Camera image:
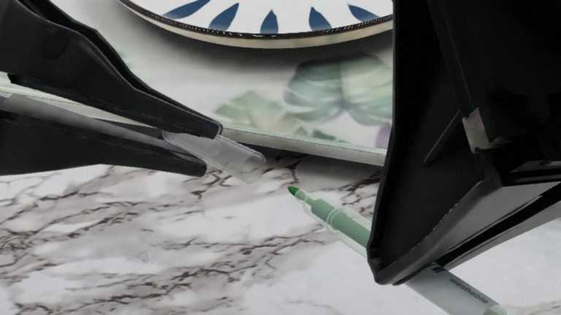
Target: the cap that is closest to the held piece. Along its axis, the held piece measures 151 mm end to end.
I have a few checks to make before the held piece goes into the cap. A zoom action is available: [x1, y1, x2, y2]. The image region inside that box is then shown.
[220, 90, 370, 240]
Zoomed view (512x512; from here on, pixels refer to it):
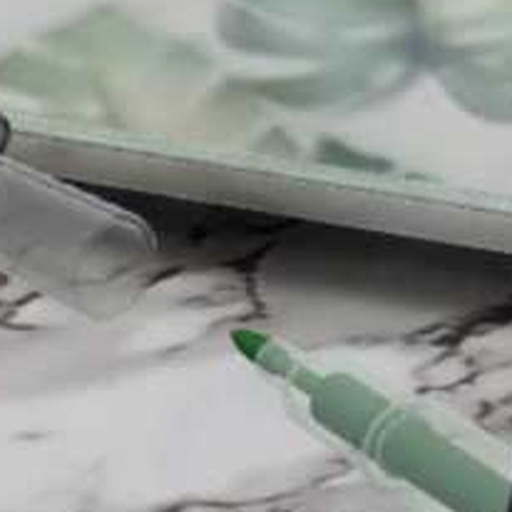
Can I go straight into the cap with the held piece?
Not yet. Swing the held piece's tail end 5 deg up in the image and 7 deg away from the camera, pivoting on its leading end. Then push it straight in.
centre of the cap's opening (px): [114, 268]
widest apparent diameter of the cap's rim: 92 px
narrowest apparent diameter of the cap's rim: 63 px
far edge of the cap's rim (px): [142, 282]
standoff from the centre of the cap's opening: 16.7 mm
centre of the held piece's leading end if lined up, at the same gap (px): [236, 328]
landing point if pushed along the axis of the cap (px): [111, 271]
